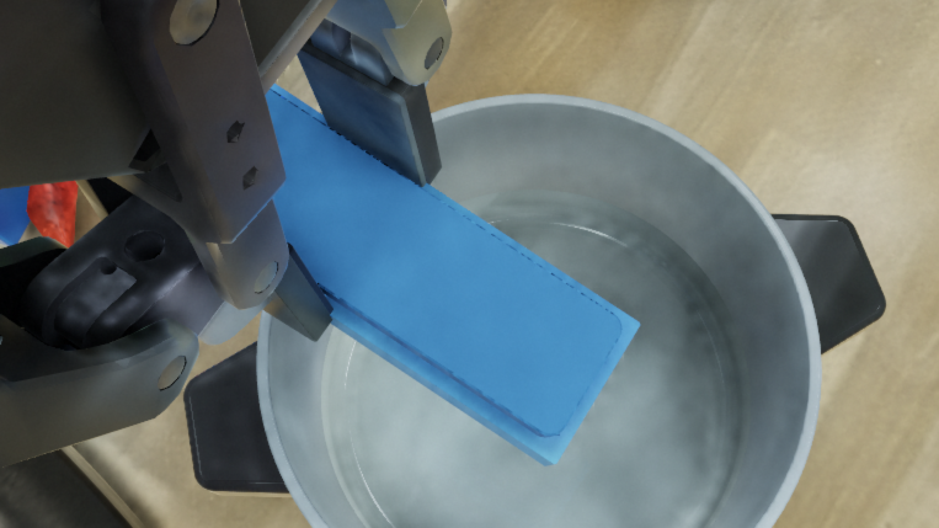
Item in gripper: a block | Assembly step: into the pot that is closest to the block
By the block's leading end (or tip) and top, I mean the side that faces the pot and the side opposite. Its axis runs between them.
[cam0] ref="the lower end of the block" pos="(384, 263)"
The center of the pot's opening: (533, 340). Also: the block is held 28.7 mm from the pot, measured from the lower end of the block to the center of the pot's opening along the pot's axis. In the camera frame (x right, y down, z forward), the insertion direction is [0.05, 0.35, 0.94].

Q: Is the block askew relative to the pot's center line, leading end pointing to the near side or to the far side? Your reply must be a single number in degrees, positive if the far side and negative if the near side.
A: 8
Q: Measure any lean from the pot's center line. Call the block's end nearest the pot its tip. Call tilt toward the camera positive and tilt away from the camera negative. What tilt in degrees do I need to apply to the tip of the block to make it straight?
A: +8°
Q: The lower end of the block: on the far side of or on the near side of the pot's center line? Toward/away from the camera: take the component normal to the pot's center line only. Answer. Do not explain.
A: Far side
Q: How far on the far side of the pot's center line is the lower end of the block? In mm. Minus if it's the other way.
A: 13.7
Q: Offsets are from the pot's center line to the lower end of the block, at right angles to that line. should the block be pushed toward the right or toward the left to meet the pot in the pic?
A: toward the right
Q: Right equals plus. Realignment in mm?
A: 27.1 mm
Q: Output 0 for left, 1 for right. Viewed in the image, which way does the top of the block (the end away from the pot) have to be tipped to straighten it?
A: 0
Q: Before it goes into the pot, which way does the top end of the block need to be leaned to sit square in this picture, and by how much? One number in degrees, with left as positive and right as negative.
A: 8°
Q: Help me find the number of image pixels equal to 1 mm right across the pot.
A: 4.5
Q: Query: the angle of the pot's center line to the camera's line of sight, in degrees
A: 16
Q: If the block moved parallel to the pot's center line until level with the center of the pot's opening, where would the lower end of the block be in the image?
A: (402, 307)
